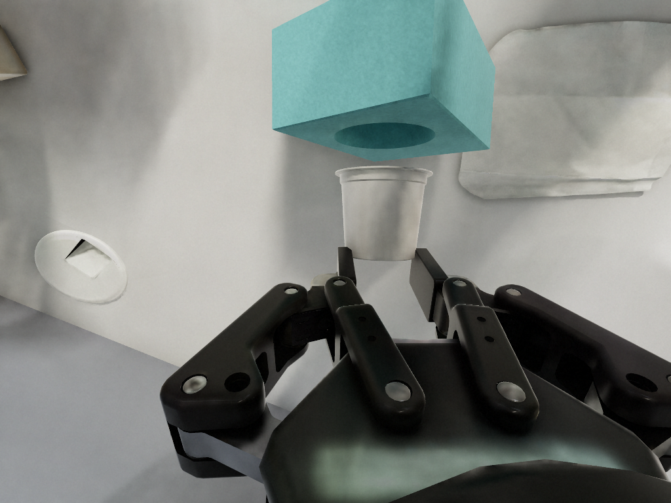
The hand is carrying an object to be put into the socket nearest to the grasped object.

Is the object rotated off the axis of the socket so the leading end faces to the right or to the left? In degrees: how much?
0°

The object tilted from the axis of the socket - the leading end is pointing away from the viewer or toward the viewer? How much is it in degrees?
0°

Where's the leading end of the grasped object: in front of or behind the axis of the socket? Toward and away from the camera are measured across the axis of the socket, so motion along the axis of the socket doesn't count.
In front

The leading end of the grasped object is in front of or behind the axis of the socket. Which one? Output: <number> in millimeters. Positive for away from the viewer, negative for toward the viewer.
-6.8

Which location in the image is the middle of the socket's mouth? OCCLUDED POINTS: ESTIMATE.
(383, 137)

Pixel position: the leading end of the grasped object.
(382, 173)

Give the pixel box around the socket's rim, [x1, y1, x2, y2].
[333, 122, 435, 148]

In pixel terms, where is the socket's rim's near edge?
(383, 122)

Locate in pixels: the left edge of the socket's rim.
(334, 138)

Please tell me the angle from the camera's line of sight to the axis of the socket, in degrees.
76°

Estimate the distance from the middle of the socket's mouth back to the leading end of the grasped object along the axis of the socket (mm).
19.9 mm

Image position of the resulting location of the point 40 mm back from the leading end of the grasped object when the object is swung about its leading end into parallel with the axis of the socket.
(380, 249)

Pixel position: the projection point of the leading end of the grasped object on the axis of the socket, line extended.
(382, 175)
